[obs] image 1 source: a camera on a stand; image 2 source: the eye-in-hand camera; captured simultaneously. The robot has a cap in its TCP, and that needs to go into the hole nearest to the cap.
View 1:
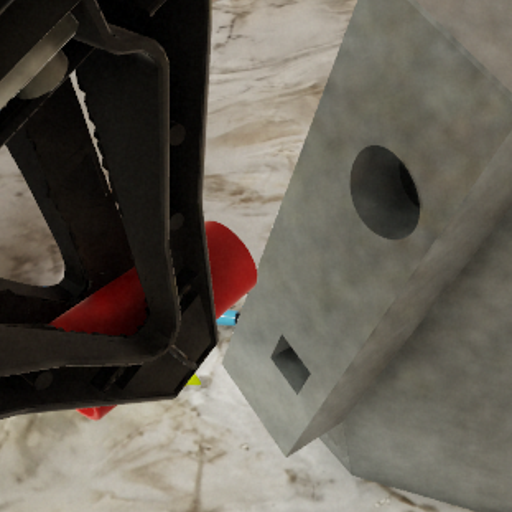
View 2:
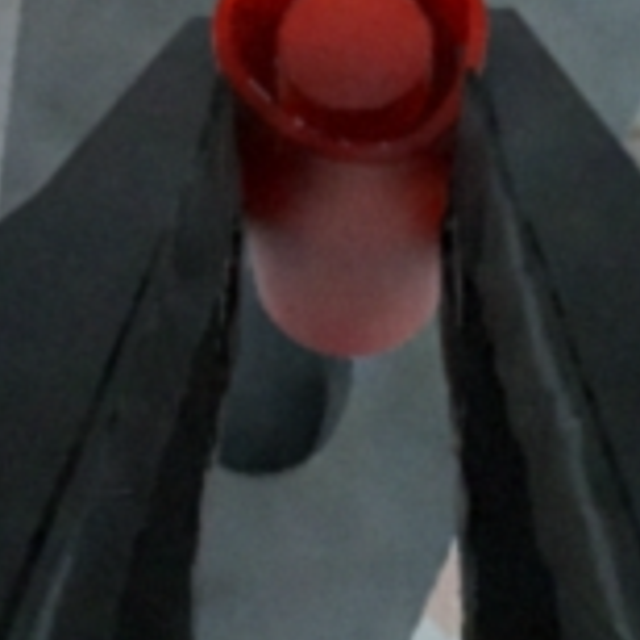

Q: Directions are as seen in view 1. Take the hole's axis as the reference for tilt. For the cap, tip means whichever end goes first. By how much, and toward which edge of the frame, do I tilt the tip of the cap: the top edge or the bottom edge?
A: 13° toward the bottom edge
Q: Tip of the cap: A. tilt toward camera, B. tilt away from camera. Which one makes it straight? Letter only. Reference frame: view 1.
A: A
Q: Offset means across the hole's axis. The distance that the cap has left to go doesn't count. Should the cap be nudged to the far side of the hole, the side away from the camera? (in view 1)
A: No
